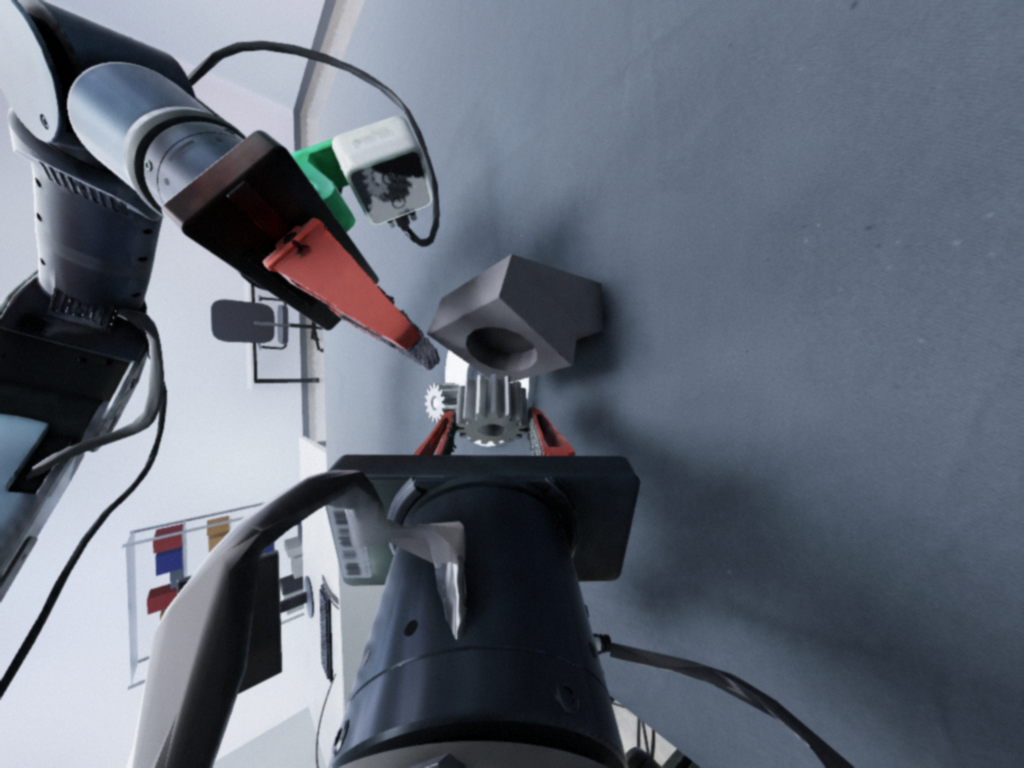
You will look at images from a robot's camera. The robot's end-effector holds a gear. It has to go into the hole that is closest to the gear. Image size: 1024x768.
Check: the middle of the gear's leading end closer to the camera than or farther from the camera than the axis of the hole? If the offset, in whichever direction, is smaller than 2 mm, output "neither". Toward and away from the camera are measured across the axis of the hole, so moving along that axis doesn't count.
farther

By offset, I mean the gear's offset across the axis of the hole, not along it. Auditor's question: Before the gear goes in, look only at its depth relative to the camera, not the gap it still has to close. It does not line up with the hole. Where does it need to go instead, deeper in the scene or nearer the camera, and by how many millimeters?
Nearer the camera, 13.3 mm

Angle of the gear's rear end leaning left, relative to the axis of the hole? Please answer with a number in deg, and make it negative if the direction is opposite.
-12

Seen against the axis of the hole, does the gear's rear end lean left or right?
right

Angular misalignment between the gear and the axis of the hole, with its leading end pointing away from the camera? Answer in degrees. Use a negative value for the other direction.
6

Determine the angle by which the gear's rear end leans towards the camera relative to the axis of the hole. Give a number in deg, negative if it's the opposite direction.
6
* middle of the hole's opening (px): (501, 351)
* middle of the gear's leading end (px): (492, 393)
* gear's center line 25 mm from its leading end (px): (491, 430)
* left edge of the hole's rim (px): (465, 341)
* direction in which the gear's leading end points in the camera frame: [-0.02, -0.83, 0.55]
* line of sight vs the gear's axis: 58°
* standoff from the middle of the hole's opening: 23.0 mm
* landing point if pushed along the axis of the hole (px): (500, 362)
